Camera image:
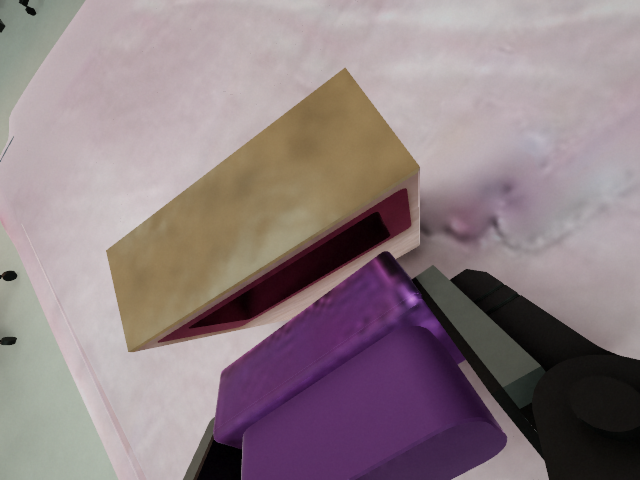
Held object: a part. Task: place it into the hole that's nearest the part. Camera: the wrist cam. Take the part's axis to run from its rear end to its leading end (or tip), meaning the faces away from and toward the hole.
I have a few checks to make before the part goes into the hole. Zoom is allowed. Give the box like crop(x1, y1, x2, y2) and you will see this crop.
crop(90, 100, 470, 480)
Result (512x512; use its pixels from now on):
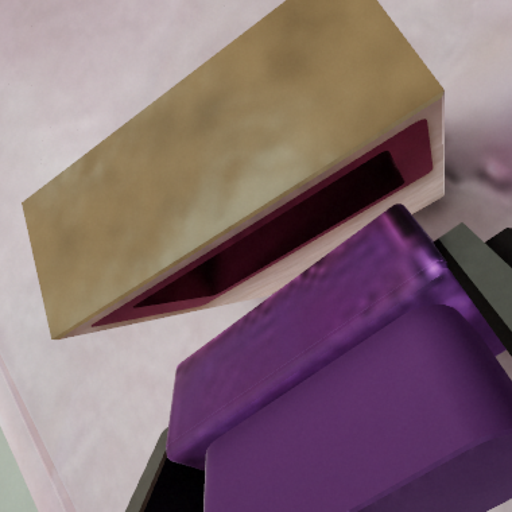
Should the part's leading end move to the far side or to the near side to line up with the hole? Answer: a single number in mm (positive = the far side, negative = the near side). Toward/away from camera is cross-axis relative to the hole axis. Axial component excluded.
-3.5
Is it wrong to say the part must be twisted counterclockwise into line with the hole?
Yes
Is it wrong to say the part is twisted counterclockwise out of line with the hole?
No
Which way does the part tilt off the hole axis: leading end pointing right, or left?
Right
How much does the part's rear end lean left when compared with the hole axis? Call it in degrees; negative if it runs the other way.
9
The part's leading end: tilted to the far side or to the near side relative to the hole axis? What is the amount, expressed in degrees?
Far side, 38°
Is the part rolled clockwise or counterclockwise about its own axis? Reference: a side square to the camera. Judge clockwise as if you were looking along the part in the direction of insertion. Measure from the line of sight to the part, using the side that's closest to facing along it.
Counterclockwise
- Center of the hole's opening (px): (280, 239)
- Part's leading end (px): (321, 322)
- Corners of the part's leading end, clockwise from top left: (172, 367), (399, 199), (463, 278), (265, 410)
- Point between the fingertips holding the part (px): (332, 367)
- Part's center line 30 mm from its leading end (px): (361, 471)
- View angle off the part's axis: 52°
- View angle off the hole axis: 76°
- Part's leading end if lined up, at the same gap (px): (319, 322)
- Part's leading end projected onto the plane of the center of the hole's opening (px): (283, 242)
